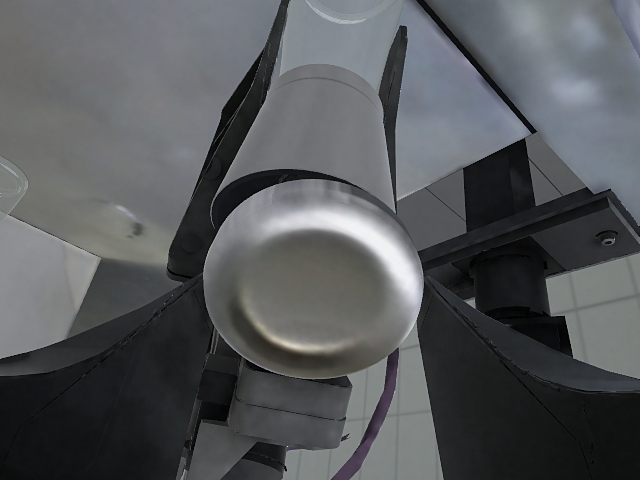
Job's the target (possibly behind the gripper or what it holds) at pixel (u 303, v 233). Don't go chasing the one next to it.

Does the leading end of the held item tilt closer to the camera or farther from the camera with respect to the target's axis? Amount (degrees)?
Farther, 28.4°

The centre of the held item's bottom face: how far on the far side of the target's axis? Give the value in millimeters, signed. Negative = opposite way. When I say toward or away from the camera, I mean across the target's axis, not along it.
-0.8

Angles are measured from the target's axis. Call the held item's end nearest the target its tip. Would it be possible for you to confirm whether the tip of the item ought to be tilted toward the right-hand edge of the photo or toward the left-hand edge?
It ought to be tilted toward the right-hand edge.

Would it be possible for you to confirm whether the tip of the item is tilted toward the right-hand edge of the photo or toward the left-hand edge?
It is tilted toward the left-hand edge.

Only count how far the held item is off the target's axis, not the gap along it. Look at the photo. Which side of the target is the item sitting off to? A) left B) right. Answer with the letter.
B

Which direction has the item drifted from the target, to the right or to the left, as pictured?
It has drifted to the right.

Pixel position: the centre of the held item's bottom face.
[313, 276]

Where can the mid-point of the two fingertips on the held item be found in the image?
[314, 269]

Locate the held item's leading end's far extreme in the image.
[302, 355]

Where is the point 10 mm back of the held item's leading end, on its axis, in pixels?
[312, 295]

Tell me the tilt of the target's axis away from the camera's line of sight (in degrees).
56.0°

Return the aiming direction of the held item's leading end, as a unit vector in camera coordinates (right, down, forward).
[0.02, -0.47, 0.88]

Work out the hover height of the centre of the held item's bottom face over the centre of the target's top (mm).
16.1 mm

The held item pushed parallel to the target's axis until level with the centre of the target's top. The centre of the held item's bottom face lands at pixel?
[320, 234]
